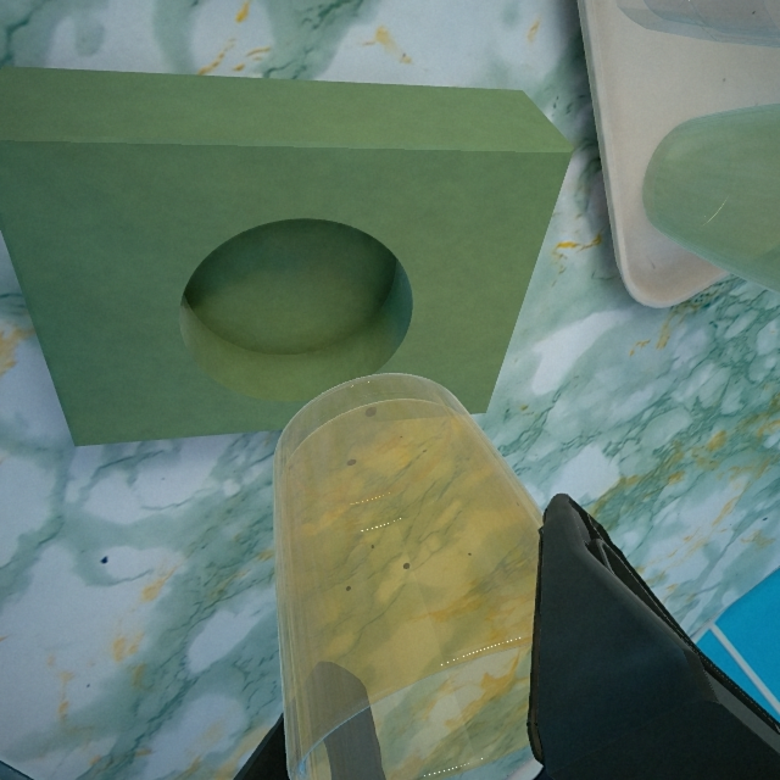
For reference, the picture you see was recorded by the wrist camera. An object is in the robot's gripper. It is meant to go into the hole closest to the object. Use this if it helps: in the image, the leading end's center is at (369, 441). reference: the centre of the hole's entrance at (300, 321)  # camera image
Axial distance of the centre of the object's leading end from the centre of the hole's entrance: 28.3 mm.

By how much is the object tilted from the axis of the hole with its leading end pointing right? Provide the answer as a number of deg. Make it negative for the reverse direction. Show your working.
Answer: Leading end at (369, 441)
50 mm back along its center line: (426, 598)
If it were straight, that would be at (410, 603)
The difference has a component of 16.6 px right
At about 4.27 px/mm, that's 16.6 / 4.27 = 3.9 mm
Its back end leans asin(3.9 / 50) = 4° that way, so its leading end points left
So: -4
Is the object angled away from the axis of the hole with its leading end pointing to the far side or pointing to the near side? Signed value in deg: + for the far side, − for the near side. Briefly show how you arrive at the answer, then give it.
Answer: Leading end at (369, 441)
50 mm back along its center line: (426, 598)
If it were straight, that would be at (410, 603)
The difference has a component of 0.7 px to the near side
At about 1.86 px/mm, that's 0.7 / 1.86 = 0.4 mm
Its back end leans asin(0.4 / 50) = 0° that way
So: 0
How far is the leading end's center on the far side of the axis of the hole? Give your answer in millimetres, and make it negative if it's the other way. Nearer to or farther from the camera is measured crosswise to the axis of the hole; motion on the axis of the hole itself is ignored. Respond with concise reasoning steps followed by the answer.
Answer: Leading end at (369, 441), hole at (300, 321)
Gap along the axis ≈ 28.3 mm
Pushed straight in, it lands at (351, 372)
Its miss has a component of 61.2 px to the far side
Scale that way ≈ 2.45 px/mm
Offset = 61.2 / 2.45 = 25.0 mm
So: 25.0
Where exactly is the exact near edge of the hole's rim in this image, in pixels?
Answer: (275, 221)
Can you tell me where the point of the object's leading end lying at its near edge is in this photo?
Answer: (356, 375)
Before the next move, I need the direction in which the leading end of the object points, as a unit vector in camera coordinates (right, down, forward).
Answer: [-0.29, -0.68, 0.67]
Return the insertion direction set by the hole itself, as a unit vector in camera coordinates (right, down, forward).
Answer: [-0.21, -0.71, 0.67]
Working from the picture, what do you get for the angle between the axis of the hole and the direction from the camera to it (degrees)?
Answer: 40
